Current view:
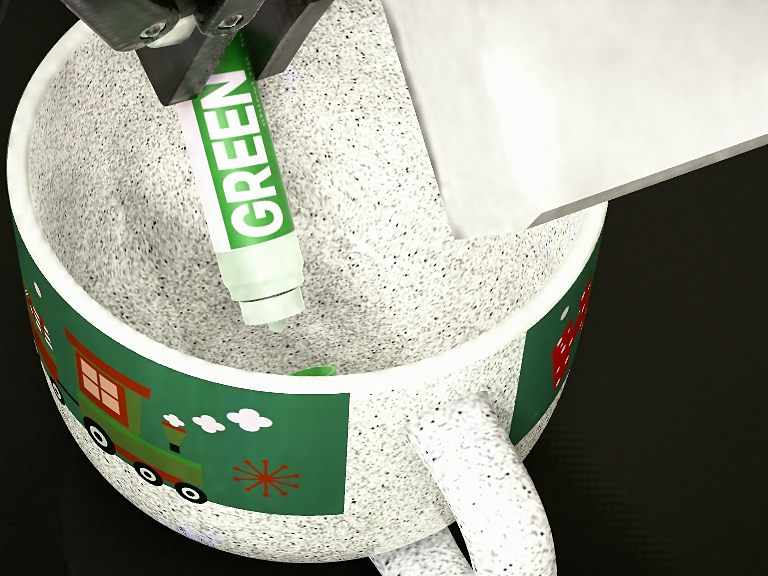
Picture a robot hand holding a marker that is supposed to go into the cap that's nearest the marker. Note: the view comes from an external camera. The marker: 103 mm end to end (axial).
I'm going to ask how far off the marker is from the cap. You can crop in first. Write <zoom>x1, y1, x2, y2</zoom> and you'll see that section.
<zoom>40, 60, 460, 480</zoom>
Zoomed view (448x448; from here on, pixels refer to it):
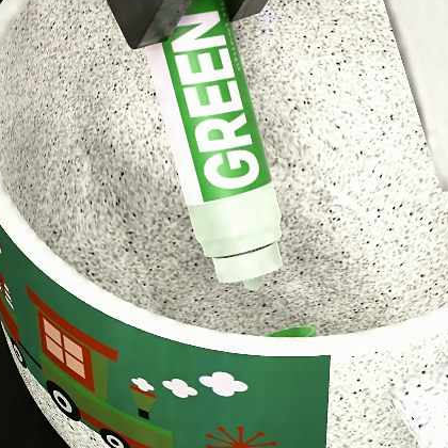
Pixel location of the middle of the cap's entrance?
(278, 339)
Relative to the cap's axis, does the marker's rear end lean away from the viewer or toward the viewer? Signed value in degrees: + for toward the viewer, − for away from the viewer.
-2
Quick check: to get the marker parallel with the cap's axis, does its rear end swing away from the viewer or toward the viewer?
Toward
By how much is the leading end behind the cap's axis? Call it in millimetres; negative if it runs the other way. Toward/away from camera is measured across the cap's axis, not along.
-1.2
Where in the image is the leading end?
(255, 290)
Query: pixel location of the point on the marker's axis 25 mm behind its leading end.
(224, 171)
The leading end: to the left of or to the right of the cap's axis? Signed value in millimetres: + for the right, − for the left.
-1.5
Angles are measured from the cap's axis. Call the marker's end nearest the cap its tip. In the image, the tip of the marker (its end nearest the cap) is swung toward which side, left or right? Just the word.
left
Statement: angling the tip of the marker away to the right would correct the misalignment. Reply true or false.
true
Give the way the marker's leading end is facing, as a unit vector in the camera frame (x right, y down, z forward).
[0.24, 0.95, 0.17]
